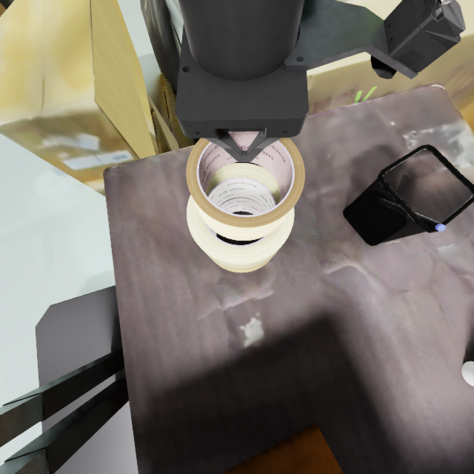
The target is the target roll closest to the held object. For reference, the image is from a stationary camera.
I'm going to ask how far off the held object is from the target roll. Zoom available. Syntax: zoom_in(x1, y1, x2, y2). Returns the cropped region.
zoom_in(130, 80, 370, 320)
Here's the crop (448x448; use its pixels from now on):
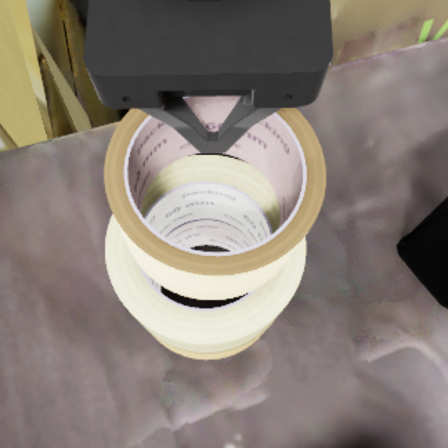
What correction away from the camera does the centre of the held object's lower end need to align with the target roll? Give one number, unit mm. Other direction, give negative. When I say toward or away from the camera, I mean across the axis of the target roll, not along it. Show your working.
Bottom at (210, 214), target roll at (205, 243)
Gap along the axis ≈ 7.7 mm
Pushed straight on, it lands at (210, 220)
Its miss has a component of 23.0 px away from the camera
Scale that way ≈ 1.66 px/mm
Offset = 23.0 / 1.66 = 13.9 mm
Answer: -13.9
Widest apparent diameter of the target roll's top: 202 px
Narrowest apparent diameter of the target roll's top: 188 px
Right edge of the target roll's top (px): (306, 241)
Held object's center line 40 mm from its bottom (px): (214, 176)
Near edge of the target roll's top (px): (206, 344)
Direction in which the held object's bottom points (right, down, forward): [-0.01, 0.23, 0.97]
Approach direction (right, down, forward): [0.03, 0.24, 0.97]
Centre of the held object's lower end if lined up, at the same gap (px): (204, 238)
